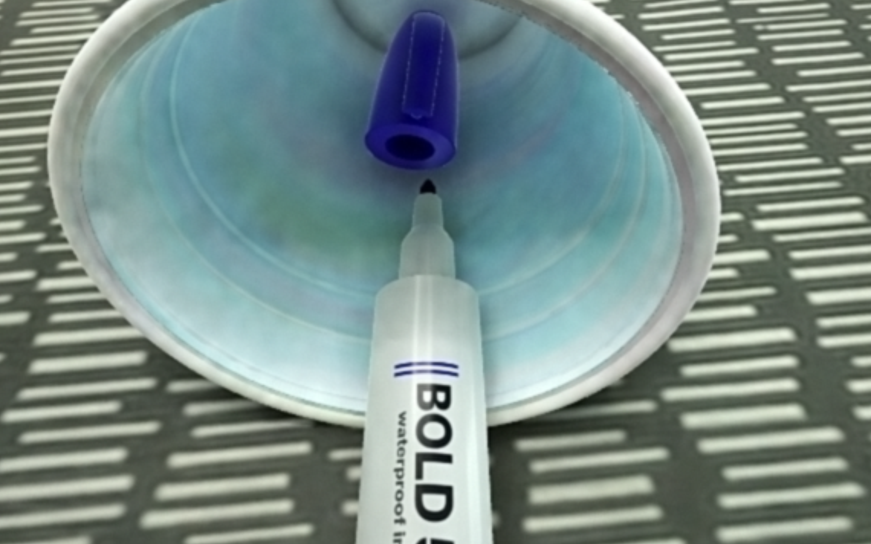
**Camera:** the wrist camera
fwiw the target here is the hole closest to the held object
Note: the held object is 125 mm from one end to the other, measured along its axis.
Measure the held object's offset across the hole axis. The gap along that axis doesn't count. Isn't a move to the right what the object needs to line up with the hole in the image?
No

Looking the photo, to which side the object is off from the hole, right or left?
Right

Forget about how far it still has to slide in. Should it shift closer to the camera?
Yes

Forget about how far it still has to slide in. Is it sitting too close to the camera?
No

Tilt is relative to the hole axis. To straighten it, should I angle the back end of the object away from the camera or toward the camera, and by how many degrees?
Away from the camera, 10 degrees

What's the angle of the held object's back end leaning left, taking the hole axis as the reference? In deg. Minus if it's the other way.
-3

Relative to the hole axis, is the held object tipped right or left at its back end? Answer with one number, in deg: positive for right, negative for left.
3
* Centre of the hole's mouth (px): [410, 147]
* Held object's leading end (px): [428, 179]
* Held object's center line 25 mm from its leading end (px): [427, 252]
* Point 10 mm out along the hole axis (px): [406, 177]
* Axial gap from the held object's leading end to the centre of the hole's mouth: 7 mm
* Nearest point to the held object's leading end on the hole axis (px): [407, 169]
